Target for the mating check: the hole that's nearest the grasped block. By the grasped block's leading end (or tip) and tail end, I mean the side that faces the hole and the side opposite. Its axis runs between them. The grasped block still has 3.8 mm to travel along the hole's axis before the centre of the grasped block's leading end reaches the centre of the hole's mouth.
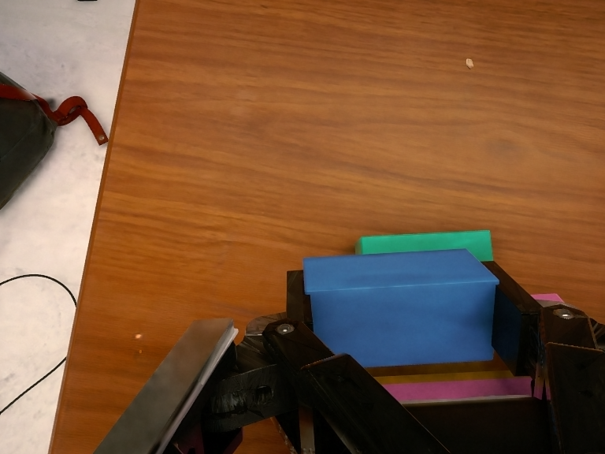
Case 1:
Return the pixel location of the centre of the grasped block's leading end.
(392, 342)

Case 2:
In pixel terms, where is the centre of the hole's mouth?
(429, 341)

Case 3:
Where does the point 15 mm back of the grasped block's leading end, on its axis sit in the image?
(392, 304)

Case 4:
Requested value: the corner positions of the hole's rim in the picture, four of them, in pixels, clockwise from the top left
(337, 317), (500, 309), (539, 368), (345, 378)

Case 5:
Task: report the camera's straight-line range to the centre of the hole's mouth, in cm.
18.3 cm

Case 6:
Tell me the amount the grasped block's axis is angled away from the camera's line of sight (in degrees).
59.0 deg

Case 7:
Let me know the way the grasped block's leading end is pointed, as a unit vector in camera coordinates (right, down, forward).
[0.05, 0.95, 0.30]

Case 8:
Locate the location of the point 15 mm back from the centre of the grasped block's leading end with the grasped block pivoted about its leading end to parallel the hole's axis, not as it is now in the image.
(393, 307)

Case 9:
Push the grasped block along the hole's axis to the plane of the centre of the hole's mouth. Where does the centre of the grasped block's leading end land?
(392, 351)

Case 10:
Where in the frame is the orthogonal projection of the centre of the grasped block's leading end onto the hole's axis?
(430, 332)

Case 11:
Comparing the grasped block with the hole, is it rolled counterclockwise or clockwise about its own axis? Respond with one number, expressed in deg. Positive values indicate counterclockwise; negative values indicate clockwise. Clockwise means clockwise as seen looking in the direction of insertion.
0.9

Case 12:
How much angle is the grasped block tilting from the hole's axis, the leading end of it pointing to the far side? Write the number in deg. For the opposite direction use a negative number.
-8.1

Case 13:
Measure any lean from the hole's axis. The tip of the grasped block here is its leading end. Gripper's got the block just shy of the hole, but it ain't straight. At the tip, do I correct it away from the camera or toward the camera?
Away

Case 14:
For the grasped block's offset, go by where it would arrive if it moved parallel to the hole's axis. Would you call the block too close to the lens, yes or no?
Yes

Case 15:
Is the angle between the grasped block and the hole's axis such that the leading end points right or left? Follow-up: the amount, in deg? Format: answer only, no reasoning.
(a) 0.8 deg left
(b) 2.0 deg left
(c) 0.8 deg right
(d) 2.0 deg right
d

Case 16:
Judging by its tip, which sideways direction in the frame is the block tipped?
Right
